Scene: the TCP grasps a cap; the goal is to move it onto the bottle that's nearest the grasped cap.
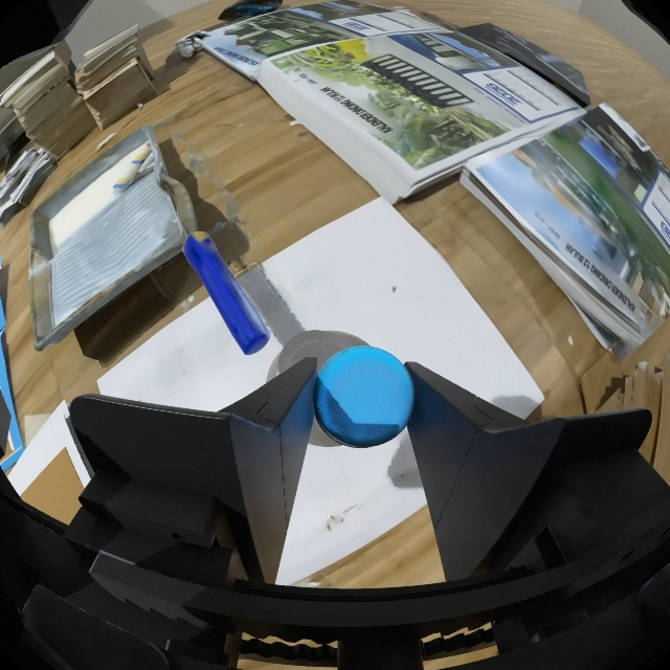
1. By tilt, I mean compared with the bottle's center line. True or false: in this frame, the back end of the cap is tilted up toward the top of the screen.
True

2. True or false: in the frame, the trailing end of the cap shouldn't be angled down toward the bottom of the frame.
False

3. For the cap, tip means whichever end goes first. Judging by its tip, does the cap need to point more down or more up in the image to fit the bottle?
up

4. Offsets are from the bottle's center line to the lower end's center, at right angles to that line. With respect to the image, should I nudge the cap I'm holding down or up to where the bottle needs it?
up

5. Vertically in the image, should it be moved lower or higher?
Higher

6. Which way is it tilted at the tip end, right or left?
left

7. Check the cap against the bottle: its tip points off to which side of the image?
Left

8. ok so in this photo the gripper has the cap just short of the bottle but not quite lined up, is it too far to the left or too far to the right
too far to the right
